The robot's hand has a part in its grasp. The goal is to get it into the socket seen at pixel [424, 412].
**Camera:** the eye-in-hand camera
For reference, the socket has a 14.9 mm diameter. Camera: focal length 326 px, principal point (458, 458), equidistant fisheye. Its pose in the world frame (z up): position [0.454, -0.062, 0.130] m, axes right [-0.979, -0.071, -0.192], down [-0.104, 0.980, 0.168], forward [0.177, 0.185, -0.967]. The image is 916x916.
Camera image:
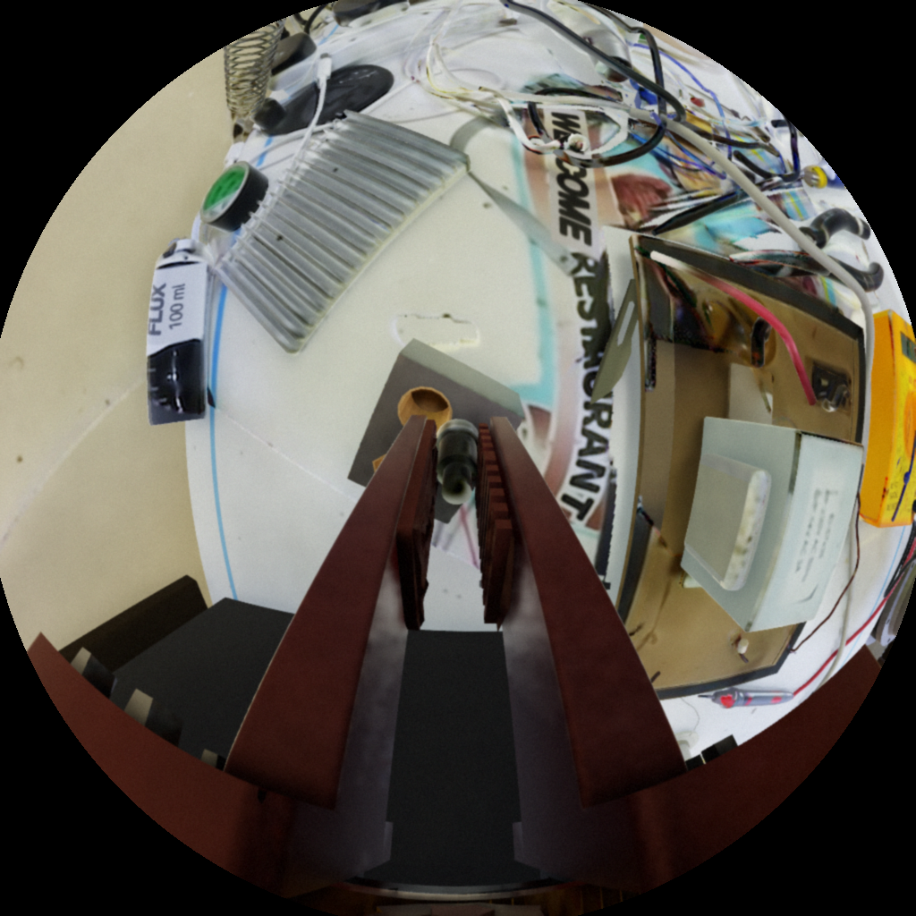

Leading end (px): (457, 437)
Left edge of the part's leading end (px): (436, 432)
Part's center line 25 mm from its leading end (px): (456, 485)
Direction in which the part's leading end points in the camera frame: [0.01, -0.49, 0.87]
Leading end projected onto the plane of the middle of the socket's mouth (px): (458, 433)
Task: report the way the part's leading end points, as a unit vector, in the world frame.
[0.20, -0.32, -0.93]
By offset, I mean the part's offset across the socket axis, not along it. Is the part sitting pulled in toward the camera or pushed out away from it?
Pushed out away from the camera, 3.7 mm.
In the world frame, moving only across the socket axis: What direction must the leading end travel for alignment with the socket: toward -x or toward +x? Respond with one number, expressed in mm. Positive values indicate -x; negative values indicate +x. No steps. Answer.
-9.9
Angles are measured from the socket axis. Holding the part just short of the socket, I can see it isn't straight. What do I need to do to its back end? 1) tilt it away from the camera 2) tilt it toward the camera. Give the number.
1
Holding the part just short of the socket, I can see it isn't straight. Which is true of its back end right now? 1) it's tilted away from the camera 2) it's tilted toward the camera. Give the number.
2
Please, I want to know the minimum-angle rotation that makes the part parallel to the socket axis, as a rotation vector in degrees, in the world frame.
[-3, 3, -2]
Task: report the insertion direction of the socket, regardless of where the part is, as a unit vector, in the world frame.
[0.13, -0.38, -0.92]
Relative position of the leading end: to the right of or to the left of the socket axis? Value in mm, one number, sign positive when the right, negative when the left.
11.4
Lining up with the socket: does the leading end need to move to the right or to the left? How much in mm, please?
Left, 11.4 mm
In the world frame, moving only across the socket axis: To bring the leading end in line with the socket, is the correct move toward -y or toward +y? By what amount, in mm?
-y, 5.5 mm
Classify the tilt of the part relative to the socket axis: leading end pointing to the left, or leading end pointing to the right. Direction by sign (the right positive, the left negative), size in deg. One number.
-3
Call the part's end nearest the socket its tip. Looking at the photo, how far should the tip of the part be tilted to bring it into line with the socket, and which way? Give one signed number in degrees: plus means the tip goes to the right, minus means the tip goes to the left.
3°
